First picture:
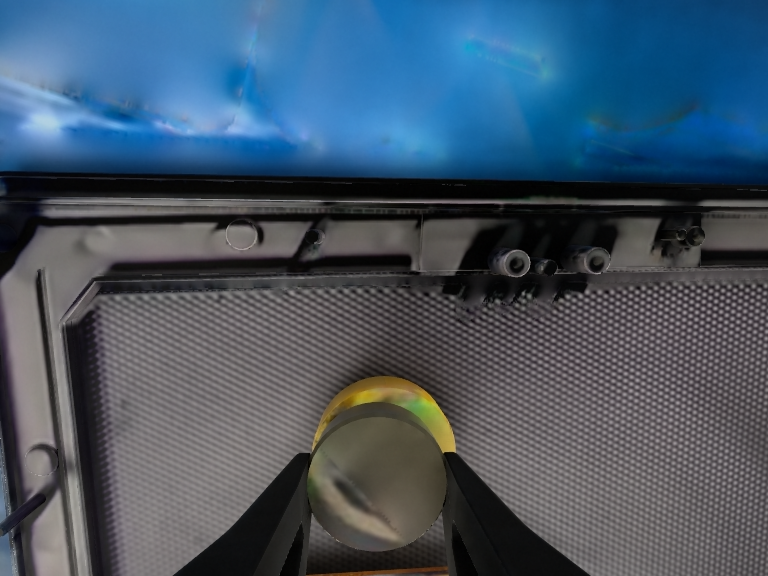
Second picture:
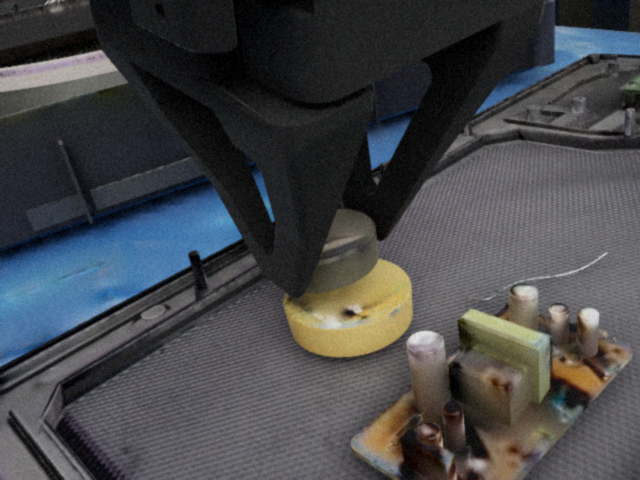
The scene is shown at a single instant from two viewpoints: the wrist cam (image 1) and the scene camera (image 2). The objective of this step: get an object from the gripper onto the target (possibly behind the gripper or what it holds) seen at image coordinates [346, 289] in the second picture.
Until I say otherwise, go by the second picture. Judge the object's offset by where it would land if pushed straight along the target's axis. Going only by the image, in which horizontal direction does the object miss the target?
Leftward

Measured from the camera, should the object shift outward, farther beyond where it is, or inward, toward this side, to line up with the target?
Inward

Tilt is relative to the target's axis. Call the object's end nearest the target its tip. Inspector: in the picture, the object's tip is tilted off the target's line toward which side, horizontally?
Right

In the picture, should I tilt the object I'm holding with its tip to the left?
Yes
